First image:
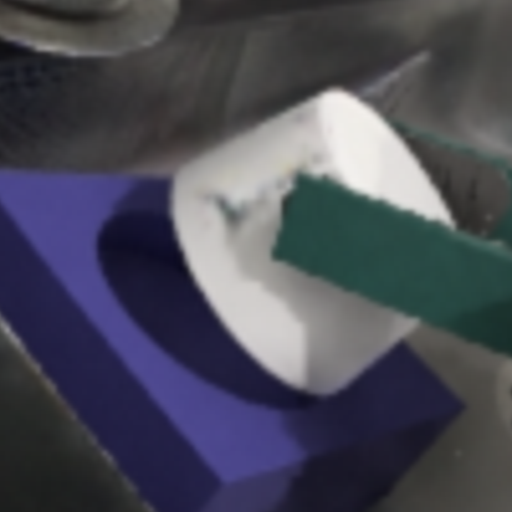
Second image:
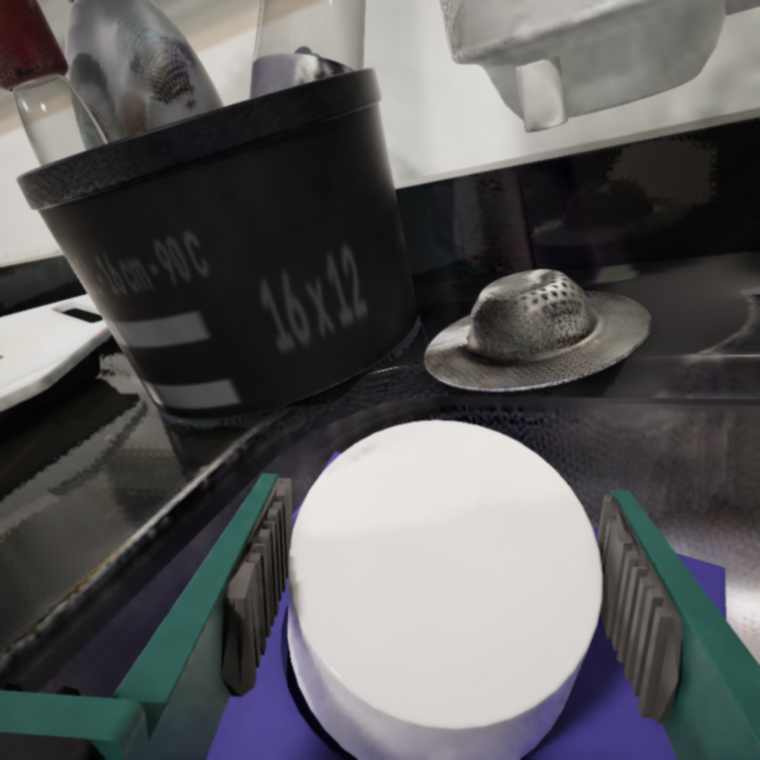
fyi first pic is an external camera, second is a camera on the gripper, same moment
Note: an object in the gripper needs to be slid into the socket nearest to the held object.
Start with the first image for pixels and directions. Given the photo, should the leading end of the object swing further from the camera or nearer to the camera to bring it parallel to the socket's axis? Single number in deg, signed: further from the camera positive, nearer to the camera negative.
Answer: -1
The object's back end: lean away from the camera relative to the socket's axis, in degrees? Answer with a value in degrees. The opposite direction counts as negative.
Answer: -1
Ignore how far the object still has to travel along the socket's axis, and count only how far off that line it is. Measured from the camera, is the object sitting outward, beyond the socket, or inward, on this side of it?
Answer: Outward
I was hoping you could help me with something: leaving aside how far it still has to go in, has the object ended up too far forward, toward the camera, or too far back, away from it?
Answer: back
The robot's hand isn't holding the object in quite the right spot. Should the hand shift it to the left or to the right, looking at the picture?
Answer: It should shift it to the left.
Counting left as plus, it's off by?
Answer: -5.2 mm
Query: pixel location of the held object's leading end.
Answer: (263, 276)
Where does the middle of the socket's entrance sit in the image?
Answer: (217, 306)
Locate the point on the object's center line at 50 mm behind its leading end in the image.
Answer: (396, 187)
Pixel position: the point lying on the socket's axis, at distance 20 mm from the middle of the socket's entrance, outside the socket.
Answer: (254, 259)
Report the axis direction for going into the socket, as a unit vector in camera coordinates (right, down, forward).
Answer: [-0.59, 0.79, 0.19]
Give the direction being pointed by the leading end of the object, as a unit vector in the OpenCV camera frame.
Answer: [-0.78, 0.58, 0.22]
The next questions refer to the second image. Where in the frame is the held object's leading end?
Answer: (431, 614)
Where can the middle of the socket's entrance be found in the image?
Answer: (419, 627)
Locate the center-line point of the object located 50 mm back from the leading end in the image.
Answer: (444, 551)
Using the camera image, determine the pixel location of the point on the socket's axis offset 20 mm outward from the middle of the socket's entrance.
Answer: (421, 590)
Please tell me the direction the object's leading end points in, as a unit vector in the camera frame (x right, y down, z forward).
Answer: [0.01, 0.58, 0.81]
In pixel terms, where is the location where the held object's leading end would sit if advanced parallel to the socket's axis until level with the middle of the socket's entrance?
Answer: (429, 643)
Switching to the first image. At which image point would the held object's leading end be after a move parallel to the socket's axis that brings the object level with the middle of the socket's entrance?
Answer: (233, 314)
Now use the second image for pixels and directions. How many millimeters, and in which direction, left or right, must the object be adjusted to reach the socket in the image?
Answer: 3.4 mm, left
